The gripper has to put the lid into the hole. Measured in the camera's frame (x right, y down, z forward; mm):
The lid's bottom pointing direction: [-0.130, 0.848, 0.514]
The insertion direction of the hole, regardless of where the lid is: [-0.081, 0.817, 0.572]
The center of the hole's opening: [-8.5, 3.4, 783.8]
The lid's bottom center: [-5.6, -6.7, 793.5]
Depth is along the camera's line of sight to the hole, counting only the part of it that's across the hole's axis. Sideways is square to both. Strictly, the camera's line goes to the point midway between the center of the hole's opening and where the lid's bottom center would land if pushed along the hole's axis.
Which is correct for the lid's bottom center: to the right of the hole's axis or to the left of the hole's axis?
Right
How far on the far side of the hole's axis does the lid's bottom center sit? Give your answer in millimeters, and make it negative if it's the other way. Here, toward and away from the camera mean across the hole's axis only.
13.8
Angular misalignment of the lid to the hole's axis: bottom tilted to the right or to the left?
Left
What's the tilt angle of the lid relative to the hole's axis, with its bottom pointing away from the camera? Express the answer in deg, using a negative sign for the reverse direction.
-4
